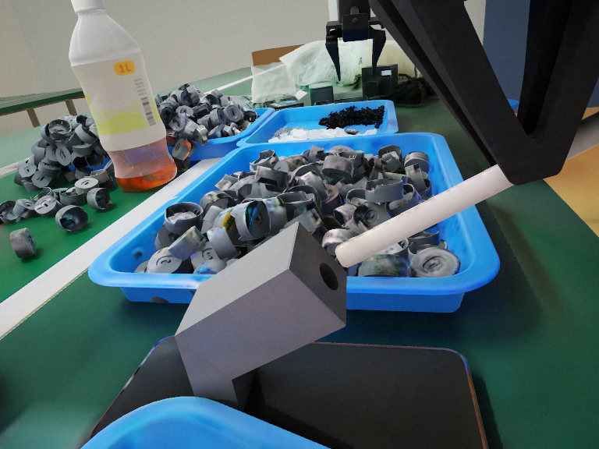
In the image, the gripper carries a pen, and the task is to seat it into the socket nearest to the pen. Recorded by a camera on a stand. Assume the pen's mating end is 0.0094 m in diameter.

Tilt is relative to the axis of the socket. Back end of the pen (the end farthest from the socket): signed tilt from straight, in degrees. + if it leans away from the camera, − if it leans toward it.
12°
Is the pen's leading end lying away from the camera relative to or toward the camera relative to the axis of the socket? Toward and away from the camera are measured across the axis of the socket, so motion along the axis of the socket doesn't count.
Away
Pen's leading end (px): [339, 258]
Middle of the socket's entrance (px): [329, 276]
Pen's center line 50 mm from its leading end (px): [467, 193]
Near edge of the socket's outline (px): [323, 280]
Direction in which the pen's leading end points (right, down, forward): [-0.85, 0.46, 0.23]
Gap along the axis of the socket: 0.5 cm
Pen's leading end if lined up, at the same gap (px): [339, 270]
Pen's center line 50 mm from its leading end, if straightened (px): [465, 187]
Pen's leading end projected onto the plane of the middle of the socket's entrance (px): [329, 264]
